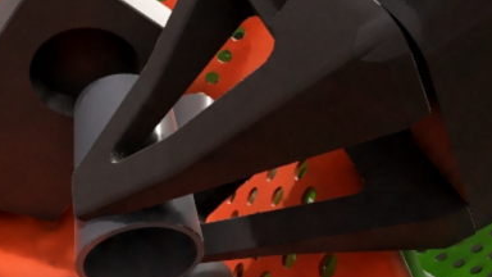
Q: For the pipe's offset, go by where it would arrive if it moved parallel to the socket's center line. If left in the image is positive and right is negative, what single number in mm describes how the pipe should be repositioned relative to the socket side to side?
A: +8.3 mm
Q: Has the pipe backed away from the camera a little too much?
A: Yes
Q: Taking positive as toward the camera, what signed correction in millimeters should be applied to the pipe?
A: +12.0 mm
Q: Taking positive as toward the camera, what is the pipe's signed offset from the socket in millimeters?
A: -12.0 mm
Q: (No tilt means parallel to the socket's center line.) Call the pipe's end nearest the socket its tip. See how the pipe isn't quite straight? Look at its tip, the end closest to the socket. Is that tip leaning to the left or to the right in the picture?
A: Right
